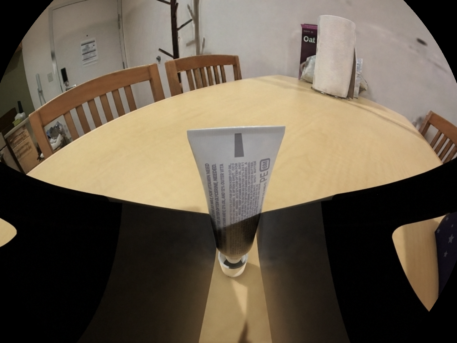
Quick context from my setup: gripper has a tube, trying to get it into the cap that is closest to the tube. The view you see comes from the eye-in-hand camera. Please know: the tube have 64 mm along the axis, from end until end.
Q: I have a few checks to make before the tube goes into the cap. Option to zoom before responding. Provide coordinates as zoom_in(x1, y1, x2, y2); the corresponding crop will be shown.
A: zoom_in(180, 190, 280, 290)
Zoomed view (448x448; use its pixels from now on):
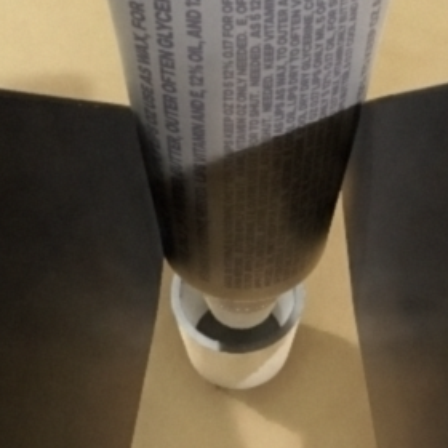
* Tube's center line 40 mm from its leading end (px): [252, 46]

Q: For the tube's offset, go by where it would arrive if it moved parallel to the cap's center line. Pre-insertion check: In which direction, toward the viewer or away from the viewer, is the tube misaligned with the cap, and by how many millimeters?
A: Toward the viewer, 1.9 mm

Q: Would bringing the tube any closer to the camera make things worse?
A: Yes
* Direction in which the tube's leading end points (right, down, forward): [0.00, 0.83, 0.56]
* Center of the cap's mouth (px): [237, 292]
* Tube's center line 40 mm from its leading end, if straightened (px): [245, 85]
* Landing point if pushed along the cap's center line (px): [240, 307]

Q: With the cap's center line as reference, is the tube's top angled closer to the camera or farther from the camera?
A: Farther

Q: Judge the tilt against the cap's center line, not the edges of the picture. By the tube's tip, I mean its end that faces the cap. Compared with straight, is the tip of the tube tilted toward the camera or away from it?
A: The tip is tilted 5° toward the camera.
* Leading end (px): [240, 303]
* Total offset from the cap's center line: 1.9 mm
